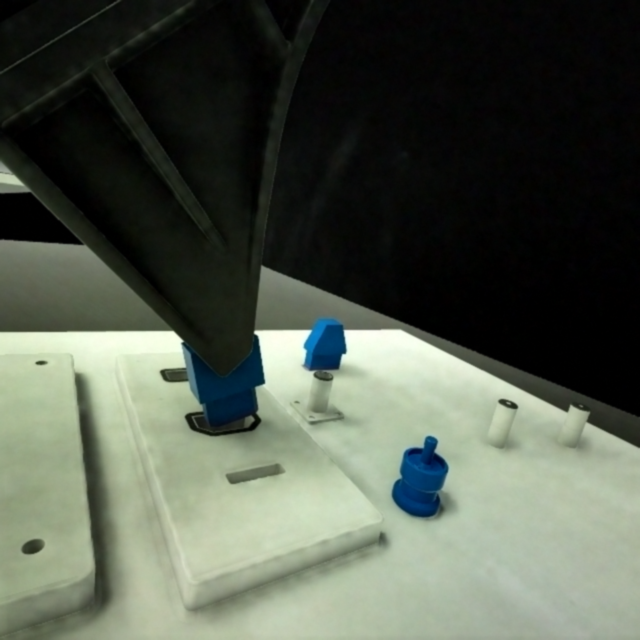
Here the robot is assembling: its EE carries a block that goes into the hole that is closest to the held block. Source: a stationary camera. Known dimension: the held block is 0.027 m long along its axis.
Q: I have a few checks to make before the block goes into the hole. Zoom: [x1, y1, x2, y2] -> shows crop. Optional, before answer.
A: [180, 350, 310, 480]
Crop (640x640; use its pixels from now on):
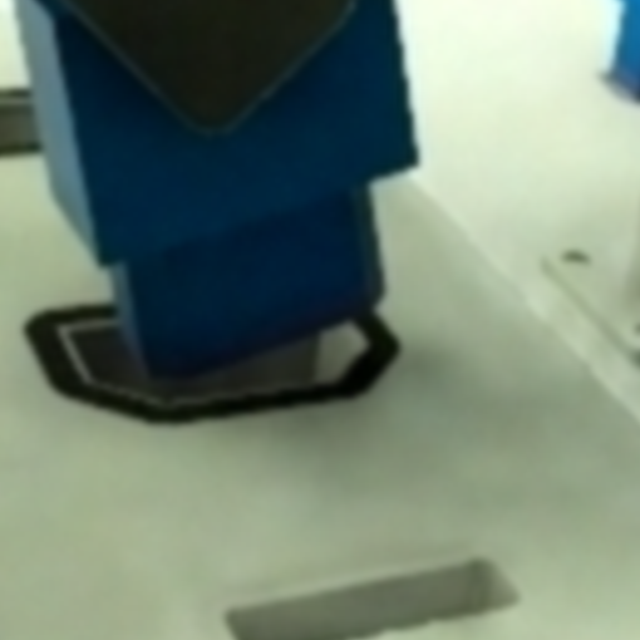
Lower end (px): (260, 322)
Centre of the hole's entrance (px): (223, 349)
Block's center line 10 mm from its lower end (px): (237, 186)
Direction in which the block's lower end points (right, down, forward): [0.09, 0.95, 0.30]
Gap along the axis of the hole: 2.9 mm
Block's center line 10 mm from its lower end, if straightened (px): (279, 185)
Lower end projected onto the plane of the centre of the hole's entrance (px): (255, 361)
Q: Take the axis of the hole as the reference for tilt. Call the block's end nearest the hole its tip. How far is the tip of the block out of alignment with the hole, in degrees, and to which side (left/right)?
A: 15 degrees, right
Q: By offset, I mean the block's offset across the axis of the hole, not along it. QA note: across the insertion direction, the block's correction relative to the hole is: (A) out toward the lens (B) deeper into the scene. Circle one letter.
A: B
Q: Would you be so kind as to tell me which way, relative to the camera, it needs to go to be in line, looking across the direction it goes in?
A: Away from the camera
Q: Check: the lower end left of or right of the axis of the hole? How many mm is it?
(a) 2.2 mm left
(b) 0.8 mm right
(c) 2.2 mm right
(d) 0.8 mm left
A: c
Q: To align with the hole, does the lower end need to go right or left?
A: Left
